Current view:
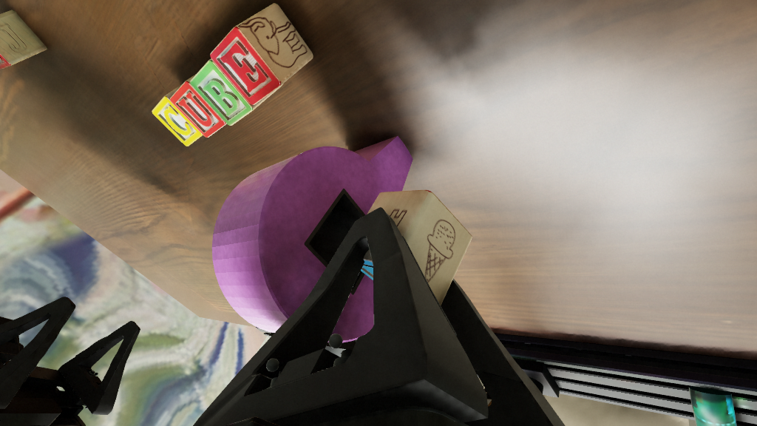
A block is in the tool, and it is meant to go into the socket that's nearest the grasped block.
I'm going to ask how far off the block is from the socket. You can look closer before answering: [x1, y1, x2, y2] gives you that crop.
[260, 130, 470, 340]
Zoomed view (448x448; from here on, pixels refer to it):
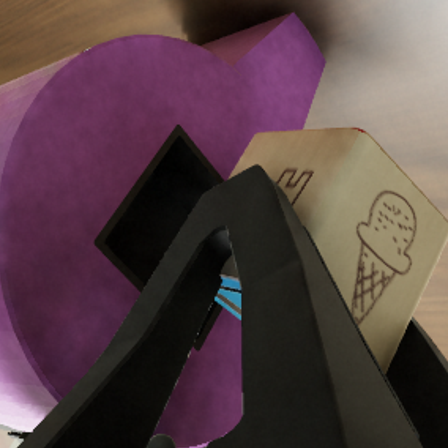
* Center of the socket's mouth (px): (188, 236)
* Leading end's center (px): (263, 241)
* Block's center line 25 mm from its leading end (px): (355, 253)
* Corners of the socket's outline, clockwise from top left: (179, 134), (257, 231), (197, 340), (103, 242)
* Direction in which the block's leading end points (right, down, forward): [-0.60, -0.01, 0.80]
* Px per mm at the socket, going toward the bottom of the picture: 4.7
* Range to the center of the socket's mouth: 16.3 cm
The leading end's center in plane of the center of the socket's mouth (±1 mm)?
No
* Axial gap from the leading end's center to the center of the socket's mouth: 0.0215 m
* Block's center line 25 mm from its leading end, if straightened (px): (371, 230)
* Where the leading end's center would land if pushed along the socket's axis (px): (188, 249)
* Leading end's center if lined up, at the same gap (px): (262, 227)
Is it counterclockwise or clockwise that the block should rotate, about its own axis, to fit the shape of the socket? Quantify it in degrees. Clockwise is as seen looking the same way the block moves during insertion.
Clockwise, 8.4 deg
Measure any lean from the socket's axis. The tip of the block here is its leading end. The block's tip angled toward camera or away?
away
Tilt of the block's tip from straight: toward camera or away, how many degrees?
Away, 10.4°
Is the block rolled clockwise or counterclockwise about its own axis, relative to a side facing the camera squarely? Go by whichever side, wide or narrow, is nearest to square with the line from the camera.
Clockwise
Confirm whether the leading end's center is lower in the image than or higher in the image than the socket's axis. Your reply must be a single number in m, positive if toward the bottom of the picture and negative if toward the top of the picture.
0.0027
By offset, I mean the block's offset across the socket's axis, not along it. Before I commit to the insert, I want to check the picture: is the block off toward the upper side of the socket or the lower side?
It's off toward the lower side in the picture.
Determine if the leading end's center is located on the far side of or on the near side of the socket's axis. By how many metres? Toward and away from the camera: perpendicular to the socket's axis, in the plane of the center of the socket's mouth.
Near side, 0.0003 m
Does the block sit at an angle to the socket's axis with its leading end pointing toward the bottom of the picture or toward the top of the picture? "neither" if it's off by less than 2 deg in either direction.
Up
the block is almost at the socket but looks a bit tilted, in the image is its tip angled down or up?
its tip is angled up.
